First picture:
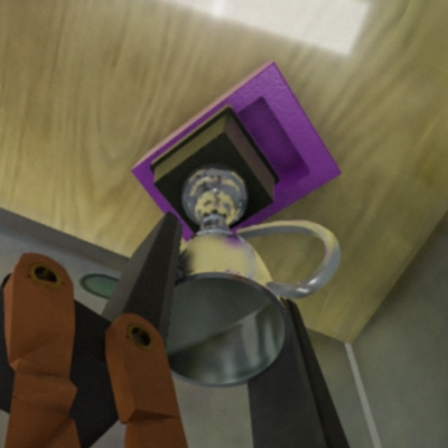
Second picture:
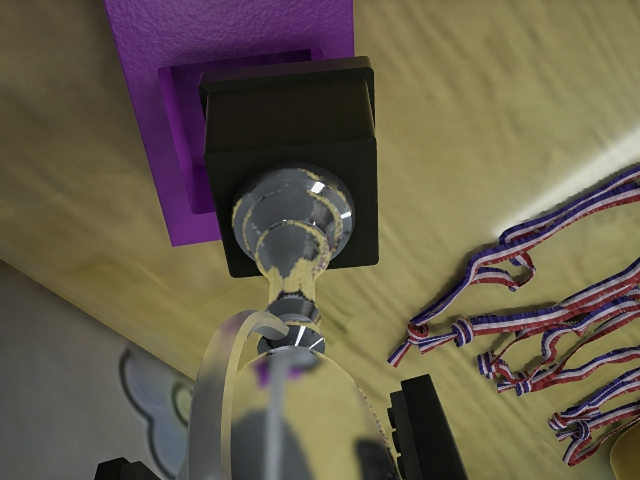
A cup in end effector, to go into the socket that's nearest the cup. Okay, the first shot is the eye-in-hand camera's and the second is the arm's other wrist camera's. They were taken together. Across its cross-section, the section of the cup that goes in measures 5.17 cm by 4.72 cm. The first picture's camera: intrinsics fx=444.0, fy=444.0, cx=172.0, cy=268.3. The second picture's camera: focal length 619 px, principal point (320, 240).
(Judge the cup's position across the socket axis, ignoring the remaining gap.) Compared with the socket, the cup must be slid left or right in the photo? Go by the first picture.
Right
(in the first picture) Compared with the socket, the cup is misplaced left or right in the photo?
Left
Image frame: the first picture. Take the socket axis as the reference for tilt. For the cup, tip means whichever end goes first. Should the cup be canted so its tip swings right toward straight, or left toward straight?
Right
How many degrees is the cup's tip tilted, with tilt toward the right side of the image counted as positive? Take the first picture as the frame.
-4°
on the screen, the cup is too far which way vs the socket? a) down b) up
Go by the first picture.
b
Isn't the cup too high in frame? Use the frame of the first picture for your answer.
Yes
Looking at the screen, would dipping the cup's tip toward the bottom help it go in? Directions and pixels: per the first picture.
Yes
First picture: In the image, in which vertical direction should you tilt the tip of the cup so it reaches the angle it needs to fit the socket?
Down
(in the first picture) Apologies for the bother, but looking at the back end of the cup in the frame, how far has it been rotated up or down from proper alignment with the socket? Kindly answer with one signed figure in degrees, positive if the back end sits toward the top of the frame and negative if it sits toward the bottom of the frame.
-4°
